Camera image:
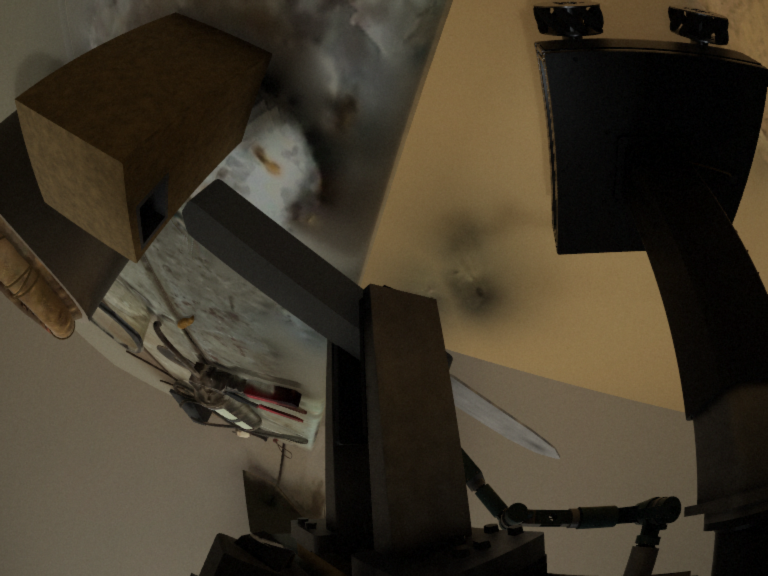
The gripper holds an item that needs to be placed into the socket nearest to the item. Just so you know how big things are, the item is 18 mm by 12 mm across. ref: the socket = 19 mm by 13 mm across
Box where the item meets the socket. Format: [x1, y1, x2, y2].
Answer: [60, 40, 370, 350]
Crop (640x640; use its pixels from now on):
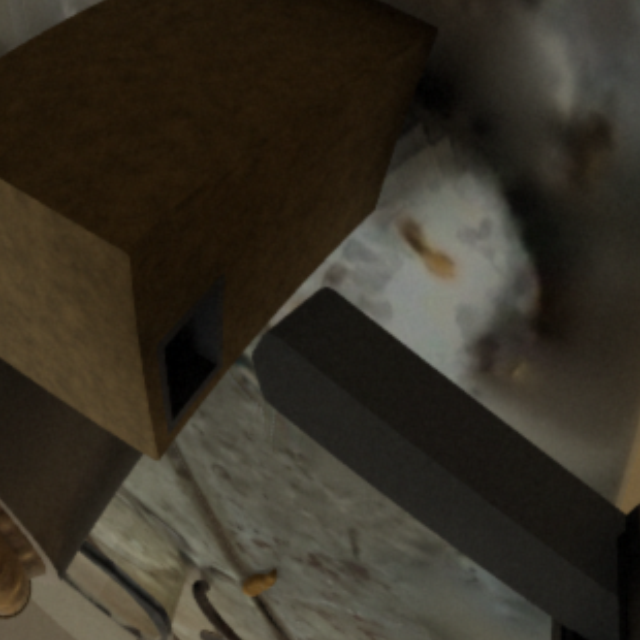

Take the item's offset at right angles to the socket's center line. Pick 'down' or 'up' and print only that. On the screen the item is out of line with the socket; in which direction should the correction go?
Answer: down

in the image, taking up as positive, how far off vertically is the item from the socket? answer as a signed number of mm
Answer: +9.7 mm

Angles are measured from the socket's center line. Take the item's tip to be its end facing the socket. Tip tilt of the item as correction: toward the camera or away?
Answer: As correction, the tip should be tilted 5° toward the camera.

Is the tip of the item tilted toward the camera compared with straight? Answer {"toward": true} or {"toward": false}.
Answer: {"toward": false}

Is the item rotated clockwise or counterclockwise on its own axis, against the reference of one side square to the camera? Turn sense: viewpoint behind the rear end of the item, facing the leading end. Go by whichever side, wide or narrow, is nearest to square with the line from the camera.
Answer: Clockwise

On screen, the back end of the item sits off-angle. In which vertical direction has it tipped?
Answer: Down

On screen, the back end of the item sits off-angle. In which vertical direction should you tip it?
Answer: Up

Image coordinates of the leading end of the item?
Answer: [278, 332]

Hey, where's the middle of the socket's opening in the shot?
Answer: [193, 357]

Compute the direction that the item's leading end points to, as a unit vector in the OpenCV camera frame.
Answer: [-0.78, -0.59, -0.20]

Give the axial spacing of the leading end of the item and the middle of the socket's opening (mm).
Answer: 10.6

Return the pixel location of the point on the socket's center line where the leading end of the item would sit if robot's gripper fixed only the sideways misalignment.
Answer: [246, 388]

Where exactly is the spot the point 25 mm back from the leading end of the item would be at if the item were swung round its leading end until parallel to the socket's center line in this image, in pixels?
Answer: [415, 408]

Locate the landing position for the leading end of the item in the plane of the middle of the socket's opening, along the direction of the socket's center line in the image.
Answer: [225, 302]
